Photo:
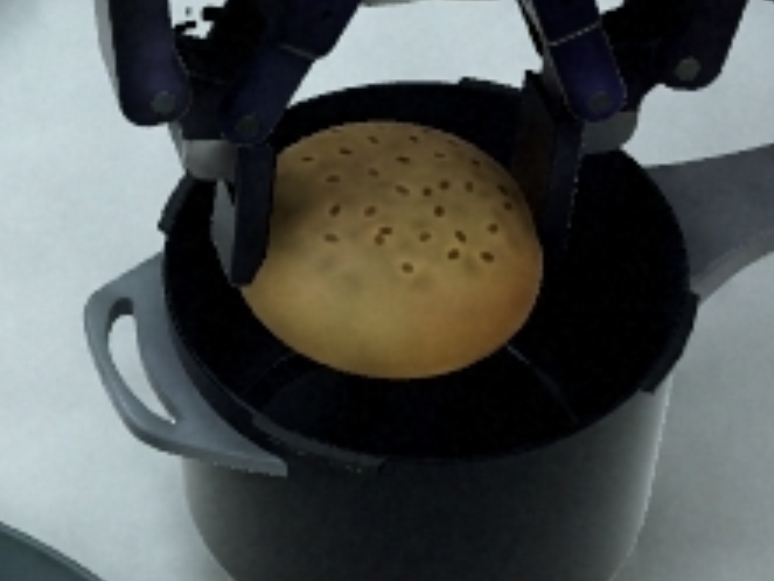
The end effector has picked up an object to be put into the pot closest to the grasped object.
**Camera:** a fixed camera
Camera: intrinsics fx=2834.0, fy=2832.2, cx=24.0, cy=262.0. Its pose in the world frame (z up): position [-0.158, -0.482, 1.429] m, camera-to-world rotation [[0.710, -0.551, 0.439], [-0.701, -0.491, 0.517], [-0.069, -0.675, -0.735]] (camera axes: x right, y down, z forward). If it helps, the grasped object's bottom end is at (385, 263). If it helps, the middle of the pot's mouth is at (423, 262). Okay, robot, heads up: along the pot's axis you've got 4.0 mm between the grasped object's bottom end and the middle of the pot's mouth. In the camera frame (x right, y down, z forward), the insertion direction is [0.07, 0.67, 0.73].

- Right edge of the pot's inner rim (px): (683, 274)
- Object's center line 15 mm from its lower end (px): (394, 215)
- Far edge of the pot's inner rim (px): (430, 85)
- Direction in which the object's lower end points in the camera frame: [-0.03, 0.68, 0.73]
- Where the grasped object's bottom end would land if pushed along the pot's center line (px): (385, 276)

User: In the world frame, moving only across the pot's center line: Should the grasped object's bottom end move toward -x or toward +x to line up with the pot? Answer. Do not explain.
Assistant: +x

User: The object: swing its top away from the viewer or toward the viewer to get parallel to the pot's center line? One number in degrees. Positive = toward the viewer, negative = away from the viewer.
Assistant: +1.2

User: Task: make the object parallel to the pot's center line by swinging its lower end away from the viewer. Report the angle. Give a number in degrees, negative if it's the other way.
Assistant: +1.2

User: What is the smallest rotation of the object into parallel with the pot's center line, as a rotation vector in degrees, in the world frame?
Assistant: [-4, -4, 0]

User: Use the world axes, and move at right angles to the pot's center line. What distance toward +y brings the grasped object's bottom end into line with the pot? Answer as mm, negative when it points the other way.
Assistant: -3.6

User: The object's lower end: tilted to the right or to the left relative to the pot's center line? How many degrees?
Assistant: Left, 5.5°

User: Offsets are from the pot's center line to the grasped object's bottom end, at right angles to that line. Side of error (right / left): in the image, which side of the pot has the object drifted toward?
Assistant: Left

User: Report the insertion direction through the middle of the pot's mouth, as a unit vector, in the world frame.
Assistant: [0.00, 0.00, -1.00]

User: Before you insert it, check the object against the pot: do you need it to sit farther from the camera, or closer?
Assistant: Farther

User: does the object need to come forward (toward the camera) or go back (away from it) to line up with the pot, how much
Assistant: back, 4.4 mm
